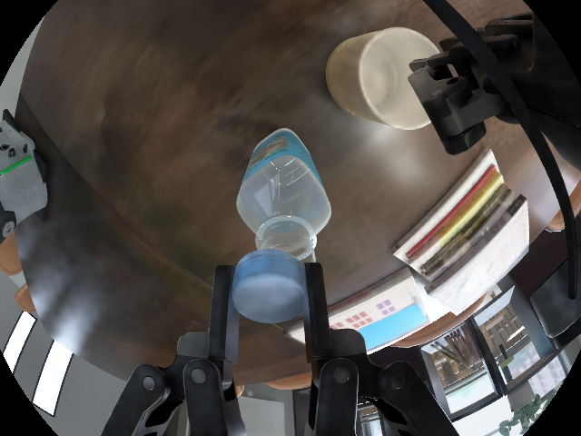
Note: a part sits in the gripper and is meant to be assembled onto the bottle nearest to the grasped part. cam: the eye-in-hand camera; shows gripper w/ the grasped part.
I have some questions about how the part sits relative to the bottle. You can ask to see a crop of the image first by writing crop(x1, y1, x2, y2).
crop(220, 210, 370, 360)
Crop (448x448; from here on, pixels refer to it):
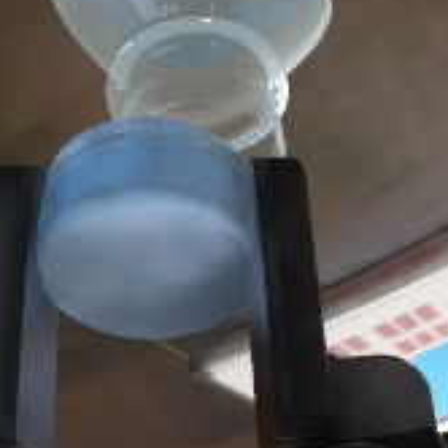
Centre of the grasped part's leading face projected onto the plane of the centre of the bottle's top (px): (150,159)
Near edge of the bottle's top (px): (202,96)
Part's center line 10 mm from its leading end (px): (147,248)
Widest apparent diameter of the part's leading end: 208 px
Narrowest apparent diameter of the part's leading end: 150 px
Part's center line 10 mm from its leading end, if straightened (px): (148,252)
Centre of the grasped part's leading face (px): (149,197)

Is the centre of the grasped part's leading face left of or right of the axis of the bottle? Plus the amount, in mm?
7.9 mm left

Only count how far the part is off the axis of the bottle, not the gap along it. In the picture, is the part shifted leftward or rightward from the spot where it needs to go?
It's shifted leftward.
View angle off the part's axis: 44 degrees
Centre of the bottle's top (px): (201,161)

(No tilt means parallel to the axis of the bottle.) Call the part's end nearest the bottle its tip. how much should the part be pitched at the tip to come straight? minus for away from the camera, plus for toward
+6°

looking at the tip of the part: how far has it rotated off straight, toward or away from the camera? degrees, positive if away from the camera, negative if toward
+6°
